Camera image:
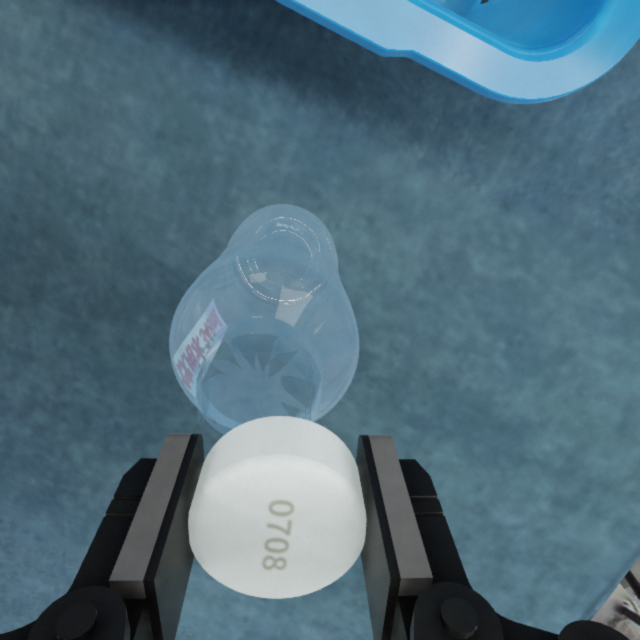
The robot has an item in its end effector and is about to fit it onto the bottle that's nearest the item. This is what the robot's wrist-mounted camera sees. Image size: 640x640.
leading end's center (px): x=280, y=480
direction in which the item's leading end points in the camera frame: [-0.04, -0.35, 0.94]

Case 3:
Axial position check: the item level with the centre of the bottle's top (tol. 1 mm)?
no
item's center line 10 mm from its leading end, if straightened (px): x=278, y=512

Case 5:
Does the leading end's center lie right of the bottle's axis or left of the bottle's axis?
right

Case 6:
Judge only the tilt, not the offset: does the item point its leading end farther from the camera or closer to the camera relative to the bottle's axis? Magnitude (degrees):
0 deg

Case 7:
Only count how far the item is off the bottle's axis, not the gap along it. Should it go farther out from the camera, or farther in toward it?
Farther in toward the camera, 11 mm.
